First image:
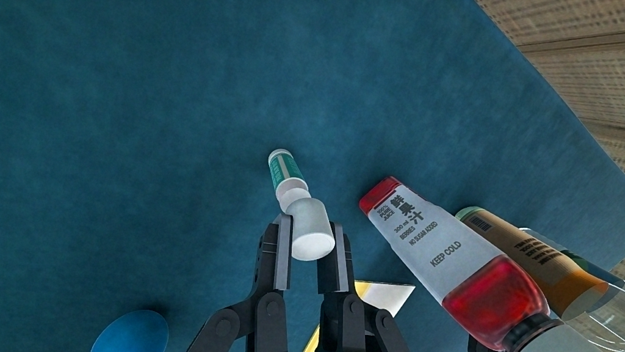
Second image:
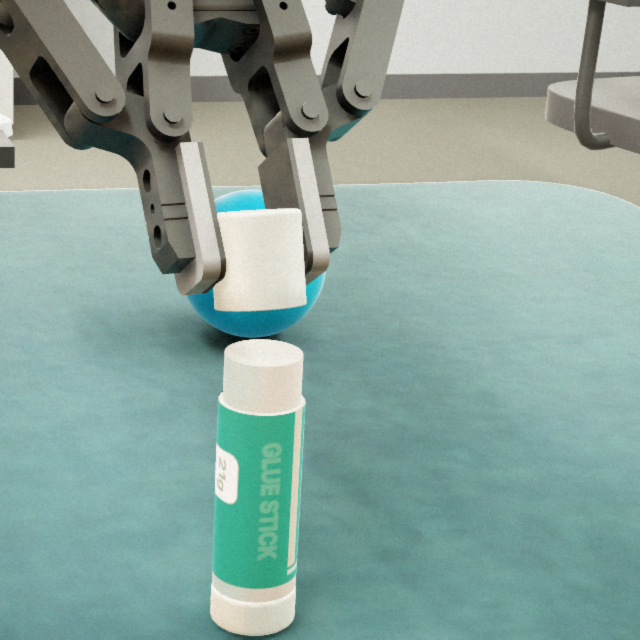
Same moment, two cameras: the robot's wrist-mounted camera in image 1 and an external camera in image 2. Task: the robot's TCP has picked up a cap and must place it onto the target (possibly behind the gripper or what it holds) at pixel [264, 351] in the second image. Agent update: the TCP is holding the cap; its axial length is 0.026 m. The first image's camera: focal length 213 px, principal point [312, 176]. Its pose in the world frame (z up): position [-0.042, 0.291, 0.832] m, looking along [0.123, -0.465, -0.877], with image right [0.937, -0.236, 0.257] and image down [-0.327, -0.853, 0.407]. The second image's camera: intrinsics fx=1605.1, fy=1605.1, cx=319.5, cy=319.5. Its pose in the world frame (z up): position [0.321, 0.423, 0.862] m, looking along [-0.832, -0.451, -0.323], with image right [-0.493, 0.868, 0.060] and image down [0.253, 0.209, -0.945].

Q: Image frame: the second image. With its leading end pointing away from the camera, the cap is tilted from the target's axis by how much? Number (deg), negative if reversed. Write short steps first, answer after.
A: If it were straight, the cap would be seen about 72° from end-on
It's seen about 85° from end-on
Its back end leans 85 - 72 = 13° farther from the camera, so its leading end points closer to the camera
Answer: -13
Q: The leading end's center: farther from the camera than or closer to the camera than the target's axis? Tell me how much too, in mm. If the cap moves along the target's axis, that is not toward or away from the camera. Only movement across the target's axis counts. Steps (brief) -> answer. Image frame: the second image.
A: The second image: leading end at [260, 306], target at [264, 351]
The first image: leading end at [305, 211], target at [296, 202]
Let g be the gap along the axis, d the offset away from the second image's camera, and s the offset to the right in the second image
s ≈ -1.6 mm
In the second image it looks 12.4 mm out along the axis: 0.94 g + 0.34 d = 12.4
In the first image it looks 3.4 mm across the axis (right is positive): -0.87 d - 0.49 s = 3.4
Solving: g = 14.3 mm, d = -3.0 mm
Answer: 3.0 mm closer
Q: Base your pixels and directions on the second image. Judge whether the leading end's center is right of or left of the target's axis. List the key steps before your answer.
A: Leading end at [260, 306], target at [264, 351]
Gap along the axis ≈ 14.3 mm
Pushed straight on, it lands at [258, 355]
Its miss has a component of 5.7 px left
Scale that way ≈ 3.61 px/mm
Offset = 5.7 / 3.61 = 1.6 mm
Answer: left
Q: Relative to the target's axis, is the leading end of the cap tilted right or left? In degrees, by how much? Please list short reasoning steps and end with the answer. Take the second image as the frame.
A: Leading end at [260, 306]
20 mm back along its center line: [256, 233]
If it were straight, that would be at [264, 236]
The difference has a component of 8.2 px left
At about 3.7 px/mm, that's 8.2 / 3.7 = 2.2 mm
Its back end leans asin(2.2 / 20) = 6° that way, so its leading end points right
Answer: 6° right
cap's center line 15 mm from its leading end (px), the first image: [309, 231]
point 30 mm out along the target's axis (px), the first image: [306, 229]
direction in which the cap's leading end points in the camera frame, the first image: [-0.17, -0.62, 0.77]
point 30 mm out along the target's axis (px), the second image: [269, 248]
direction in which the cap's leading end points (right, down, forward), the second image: [0.06, 0.99, 0.10]
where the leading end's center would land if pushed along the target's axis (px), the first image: [300, 200]
